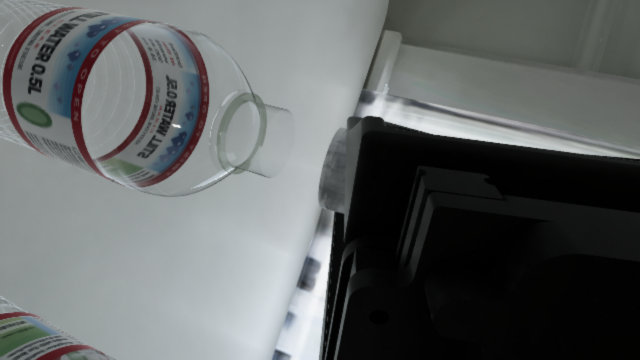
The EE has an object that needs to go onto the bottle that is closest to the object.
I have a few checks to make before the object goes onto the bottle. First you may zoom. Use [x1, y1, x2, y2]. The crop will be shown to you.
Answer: [150, 20, 360, 230]
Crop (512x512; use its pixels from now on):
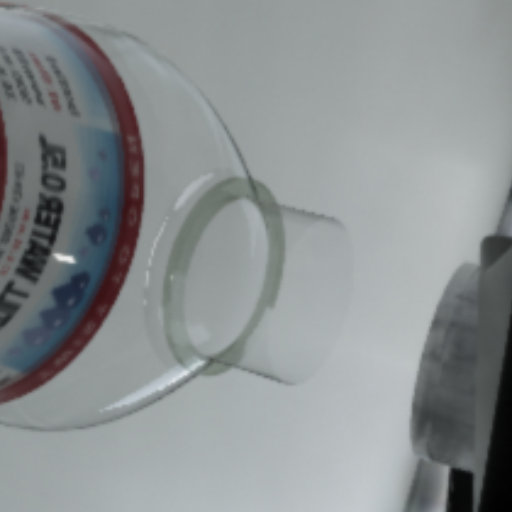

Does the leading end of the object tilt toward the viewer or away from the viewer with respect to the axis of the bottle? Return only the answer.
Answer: Toward

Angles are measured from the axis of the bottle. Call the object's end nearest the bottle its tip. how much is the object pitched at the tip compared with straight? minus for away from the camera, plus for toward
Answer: +5°

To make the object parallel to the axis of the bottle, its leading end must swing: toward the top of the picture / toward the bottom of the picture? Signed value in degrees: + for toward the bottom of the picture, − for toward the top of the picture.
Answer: -2

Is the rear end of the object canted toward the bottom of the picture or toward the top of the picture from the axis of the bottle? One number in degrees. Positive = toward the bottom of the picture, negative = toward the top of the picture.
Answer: -2

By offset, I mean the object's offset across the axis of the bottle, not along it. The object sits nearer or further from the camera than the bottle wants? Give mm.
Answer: Further, 5.8 mm.

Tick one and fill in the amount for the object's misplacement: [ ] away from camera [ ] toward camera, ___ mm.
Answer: Away from camera, 5.8 mm

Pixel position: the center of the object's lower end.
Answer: (445, 360)

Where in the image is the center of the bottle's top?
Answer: (233, 279)

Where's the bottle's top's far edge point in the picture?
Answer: (280, 294)

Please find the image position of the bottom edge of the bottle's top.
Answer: (206, 377)

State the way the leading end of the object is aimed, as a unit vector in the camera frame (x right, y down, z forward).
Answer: [-0.94, -0.25, 0.24]

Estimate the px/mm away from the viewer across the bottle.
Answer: 3.6

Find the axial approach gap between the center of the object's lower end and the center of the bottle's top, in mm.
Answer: 32.9

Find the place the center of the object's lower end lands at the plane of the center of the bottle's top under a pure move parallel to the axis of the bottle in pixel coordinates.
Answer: (248, 303)

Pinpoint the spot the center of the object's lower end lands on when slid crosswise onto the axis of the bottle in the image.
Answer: (438, 337)
